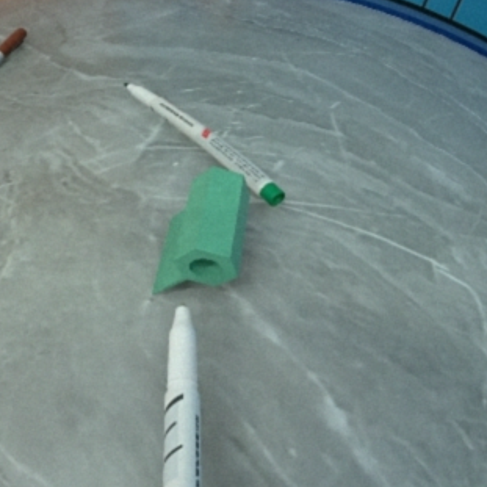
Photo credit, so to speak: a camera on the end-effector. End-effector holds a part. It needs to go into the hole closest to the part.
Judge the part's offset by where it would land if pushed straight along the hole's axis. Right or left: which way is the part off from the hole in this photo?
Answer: It's off to the left.
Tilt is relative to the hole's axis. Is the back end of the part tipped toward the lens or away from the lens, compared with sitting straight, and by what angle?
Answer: Toward the lens, 8°
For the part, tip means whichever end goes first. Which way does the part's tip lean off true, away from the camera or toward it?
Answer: Away
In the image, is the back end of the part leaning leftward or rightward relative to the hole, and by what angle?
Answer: Rightward, 9°
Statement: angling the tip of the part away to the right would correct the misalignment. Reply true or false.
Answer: true
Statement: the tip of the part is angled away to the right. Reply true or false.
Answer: false
